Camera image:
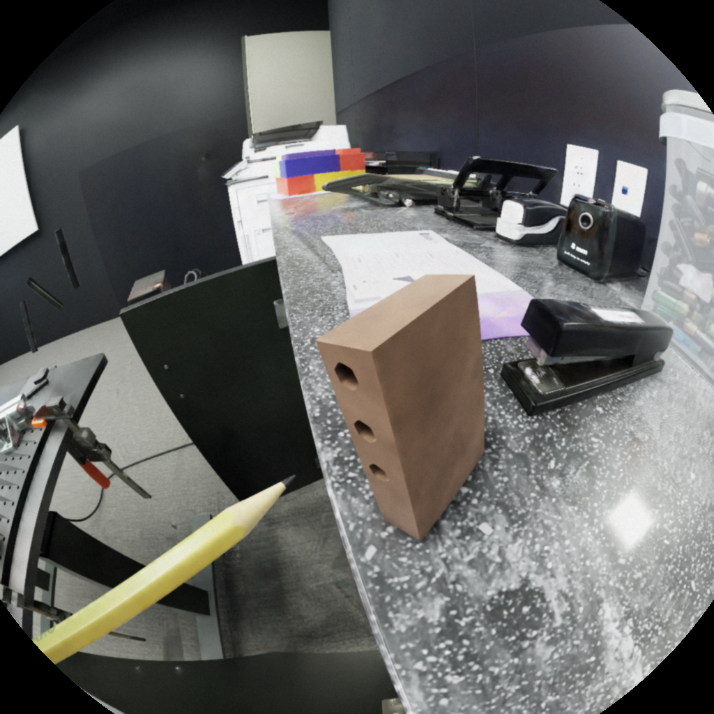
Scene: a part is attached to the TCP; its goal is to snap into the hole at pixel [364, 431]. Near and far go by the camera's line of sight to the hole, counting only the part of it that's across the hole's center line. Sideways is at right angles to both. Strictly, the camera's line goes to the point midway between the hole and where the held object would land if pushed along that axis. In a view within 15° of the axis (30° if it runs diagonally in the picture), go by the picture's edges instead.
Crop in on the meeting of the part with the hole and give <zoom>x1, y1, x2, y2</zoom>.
<zoom>150, 310, 450, 610</zoom>
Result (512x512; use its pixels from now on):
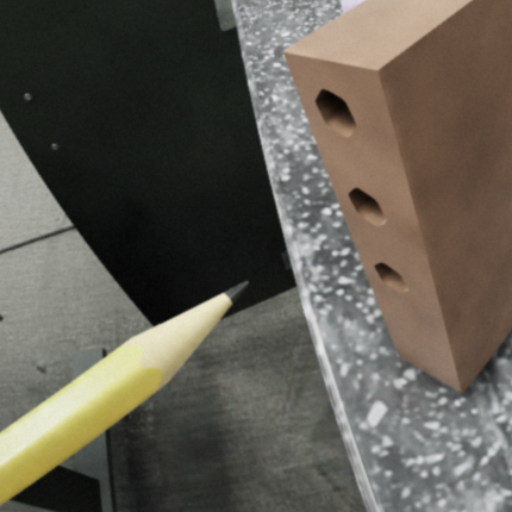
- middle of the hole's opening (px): [366, 207]
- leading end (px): [247, 282]
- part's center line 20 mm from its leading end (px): [126, 378]
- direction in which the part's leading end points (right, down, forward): [0.64, -0.44, 0.62]
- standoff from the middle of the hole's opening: 24 mm
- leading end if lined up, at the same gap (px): [255, 305]
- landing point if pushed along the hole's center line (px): [370, 176]
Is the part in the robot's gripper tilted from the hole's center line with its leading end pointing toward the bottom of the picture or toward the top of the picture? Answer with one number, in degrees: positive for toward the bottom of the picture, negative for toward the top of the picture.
0
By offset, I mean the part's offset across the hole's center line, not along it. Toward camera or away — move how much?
8 mm away from the camera.
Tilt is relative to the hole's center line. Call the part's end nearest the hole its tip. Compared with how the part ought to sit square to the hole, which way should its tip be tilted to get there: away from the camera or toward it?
Toward it
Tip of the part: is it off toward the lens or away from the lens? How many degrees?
Away from the lens, 5°
